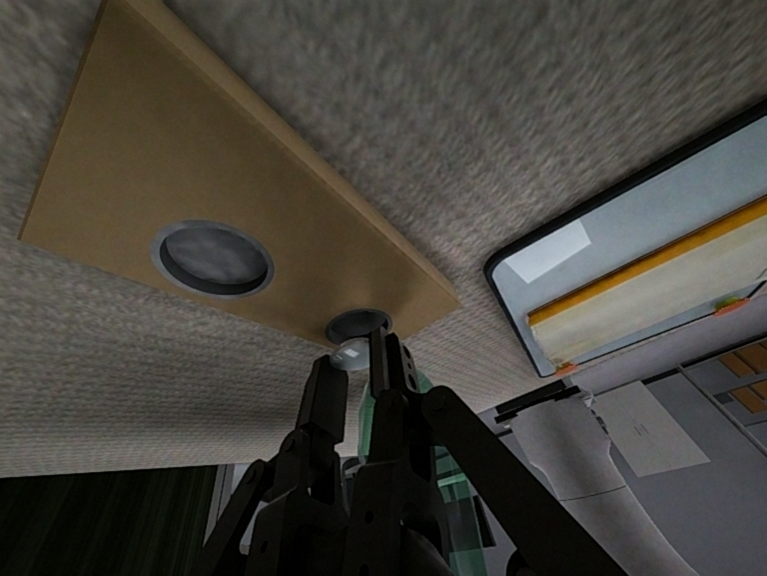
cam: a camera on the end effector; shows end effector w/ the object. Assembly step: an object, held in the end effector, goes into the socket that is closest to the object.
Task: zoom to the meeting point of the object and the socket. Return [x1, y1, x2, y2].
[270, 280, 420, 430]
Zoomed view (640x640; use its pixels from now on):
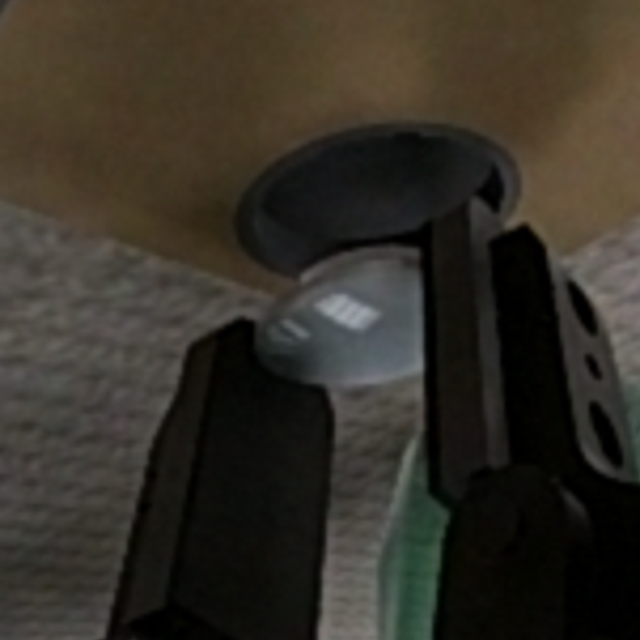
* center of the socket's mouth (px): (381,211)
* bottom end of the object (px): (368,285)
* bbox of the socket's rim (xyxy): [254, 134, 503, 277]
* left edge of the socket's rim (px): (255,233)
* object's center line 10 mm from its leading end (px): (380,359)
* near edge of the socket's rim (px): (371,137)
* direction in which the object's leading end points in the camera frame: [-0.22, -0.75, 0.63]
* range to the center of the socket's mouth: 14.9 cm
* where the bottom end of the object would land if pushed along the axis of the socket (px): (357,206)

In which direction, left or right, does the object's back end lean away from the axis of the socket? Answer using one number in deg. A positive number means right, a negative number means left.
1

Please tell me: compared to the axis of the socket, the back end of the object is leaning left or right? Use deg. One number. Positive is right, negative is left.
1

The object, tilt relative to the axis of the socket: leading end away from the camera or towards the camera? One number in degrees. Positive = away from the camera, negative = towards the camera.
-2

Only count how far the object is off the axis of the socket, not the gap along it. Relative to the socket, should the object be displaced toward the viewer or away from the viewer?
Away from the viewer

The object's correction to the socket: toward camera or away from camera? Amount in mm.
Away from camera, 2.2 mm.
